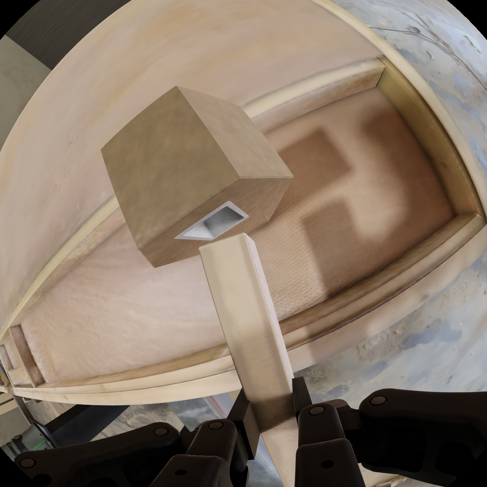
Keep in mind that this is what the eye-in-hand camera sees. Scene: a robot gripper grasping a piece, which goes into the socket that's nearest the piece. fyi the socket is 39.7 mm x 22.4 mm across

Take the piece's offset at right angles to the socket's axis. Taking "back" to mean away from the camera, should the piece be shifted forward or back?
back
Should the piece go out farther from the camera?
Yes
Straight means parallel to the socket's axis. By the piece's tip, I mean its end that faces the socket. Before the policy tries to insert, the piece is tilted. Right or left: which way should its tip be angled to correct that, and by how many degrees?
Left, 14.2 degrees
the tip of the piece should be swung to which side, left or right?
left
